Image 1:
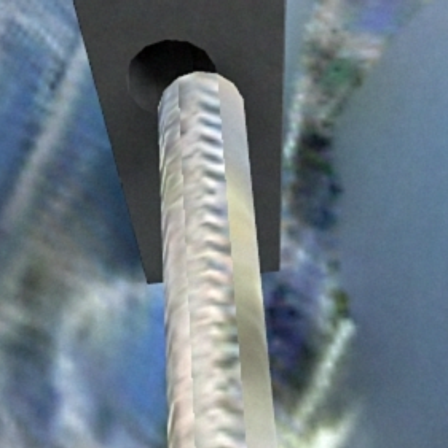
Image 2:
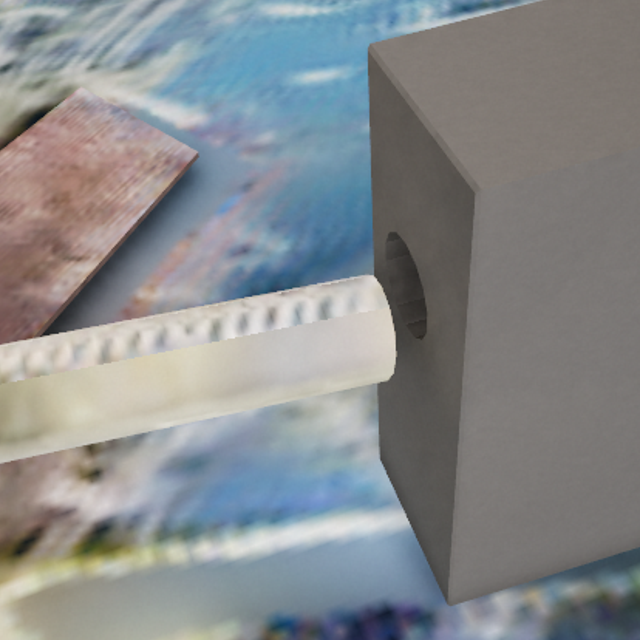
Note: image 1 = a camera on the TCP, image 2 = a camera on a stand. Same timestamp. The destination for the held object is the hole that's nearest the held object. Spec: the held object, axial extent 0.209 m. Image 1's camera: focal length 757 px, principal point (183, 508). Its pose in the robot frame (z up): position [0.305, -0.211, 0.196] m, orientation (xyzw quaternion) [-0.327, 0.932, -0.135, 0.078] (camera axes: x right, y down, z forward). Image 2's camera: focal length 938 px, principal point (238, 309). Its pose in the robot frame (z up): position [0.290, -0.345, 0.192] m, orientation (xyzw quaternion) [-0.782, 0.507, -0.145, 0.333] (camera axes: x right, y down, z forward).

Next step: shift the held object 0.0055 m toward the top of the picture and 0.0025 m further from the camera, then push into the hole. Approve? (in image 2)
No. Swing the held object's tail end 4° toward the bottom of the picture and 5° further from the camera, pivoting on its leading end. Then make that move, and slide it straight in.

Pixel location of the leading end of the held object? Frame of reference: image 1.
(201, 111)

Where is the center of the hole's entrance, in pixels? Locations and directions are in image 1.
(171, 80)

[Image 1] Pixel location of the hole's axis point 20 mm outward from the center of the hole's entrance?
(175, 157)

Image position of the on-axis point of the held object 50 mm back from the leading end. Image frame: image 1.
(212, 301)

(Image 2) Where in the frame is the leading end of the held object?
(378, 326)

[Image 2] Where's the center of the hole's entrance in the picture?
(405, 285)

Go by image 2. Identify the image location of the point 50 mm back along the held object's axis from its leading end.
(82, 386)

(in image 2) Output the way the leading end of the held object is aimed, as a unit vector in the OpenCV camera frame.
[0.97, -0.19, 0.18]

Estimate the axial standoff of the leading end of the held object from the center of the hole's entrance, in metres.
0.0072 m

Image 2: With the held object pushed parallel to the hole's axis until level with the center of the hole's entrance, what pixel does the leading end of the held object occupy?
(418, 315)

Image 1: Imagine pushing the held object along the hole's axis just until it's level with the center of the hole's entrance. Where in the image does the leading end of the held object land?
(199, 84)
